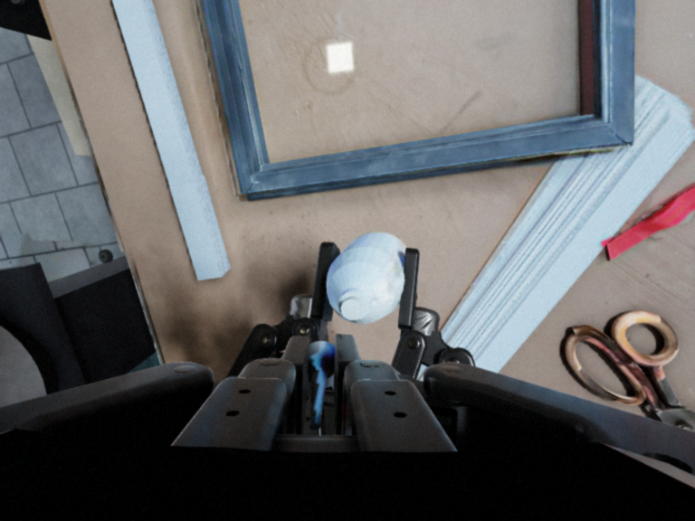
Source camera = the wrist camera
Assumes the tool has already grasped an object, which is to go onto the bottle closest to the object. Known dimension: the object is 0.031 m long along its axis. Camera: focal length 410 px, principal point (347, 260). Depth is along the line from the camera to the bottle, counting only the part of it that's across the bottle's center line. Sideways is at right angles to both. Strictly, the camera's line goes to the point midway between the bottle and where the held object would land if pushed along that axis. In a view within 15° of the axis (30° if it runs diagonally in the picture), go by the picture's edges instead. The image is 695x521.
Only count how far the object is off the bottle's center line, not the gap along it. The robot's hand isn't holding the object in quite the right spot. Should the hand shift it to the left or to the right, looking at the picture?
It should shift it to the right.

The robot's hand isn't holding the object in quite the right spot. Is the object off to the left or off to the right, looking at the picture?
It's off to the left.

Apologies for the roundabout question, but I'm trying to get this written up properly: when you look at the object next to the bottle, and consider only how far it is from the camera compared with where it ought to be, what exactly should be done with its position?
Move it closer to the camera

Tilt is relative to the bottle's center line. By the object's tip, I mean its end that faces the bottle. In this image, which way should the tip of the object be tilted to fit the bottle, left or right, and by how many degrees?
Right, 14 degrees

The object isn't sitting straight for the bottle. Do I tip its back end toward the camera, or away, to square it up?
Toward

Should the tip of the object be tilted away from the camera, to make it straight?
Yes

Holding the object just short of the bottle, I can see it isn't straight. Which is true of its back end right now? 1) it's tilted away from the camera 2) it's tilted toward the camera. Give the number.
1
